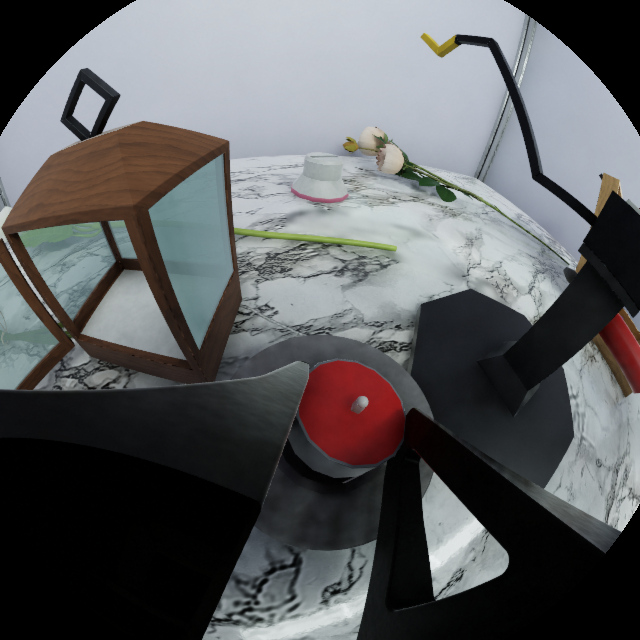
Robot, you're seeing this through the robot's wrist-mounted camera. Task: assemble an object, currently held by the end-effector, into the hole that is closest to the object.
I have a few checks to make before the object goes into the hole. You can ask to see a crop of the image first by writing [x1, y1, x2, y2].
[230, 310, 440, 520]
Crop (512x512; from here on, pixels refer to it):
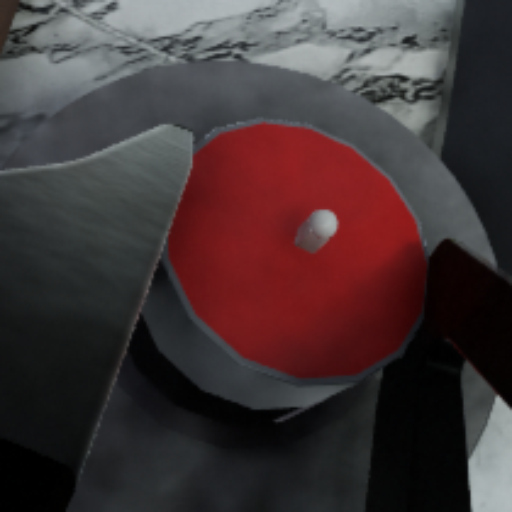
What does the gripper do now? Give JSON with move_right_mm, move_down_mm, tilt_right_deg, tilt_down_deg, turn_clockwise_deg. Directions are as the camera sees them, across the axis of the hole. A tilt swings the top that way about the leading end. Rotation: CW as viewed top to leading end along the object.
{"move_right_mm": -1.5, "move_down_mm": 0.9, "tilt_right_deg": -11, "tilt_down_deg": 7, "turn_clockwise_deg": 0}
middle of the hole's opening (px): (247, 297)
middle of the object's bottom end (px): (264, 281)
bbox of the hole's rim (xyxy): [116, 182, 371, 424]
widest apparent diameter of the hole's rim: 258 px
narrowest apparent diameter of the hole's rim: 240 px
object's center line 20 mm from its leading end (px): (328, 218)
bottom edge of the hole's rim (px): (249, 426)
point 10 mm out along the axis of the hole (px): (259, 280)
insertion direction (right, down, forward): [-0.13, 0.63, 0.77]
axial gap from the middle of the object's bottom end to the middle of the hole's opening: 6 mm
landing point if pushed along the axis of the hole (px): (256, 291)
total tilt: 13 degrees
